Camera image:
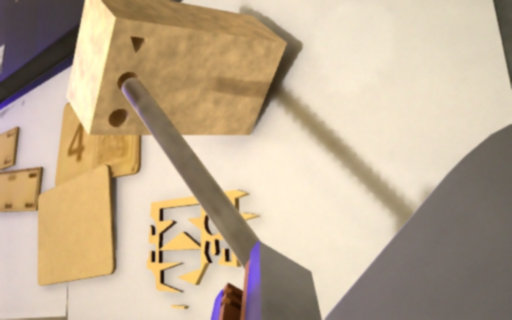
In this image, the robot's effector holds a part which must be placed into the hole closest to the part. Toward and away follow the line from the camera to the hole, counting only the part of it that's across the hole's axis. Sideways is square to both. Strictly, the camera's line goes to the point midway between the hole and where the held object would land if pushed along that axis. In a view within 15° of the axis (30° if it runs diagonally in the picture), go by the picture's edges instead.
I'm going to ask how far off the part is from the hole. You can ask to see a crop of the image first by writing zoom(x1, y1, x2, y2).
zoom(40, 10, 170, 140)
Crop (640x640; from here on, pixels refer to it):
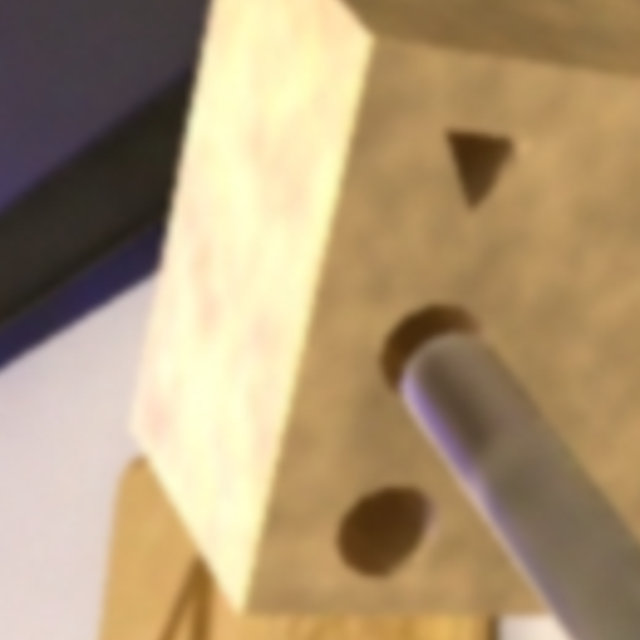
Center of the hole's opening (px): [434, 354]
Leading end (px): [451, 377]
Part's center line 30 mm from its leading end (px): [609, 597]
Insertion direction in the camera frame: [-0.52, -0.58, 0.63]
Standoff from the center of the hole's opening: 12 mm
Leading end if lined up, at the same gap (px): [489, 427]
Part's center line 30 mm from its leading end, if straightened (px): [611, 590]
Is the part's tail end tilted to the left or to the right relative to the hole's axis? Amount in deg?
Left, 1°
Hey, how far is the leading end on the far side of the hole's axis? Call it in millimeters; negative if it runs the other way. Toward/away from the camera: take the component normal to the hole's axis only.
-6
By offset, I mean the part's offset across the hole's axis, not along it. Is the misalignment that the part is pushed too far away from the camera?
No
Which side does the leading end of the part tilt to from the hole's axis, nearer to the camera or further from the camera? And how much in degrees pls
Nearer, 1°
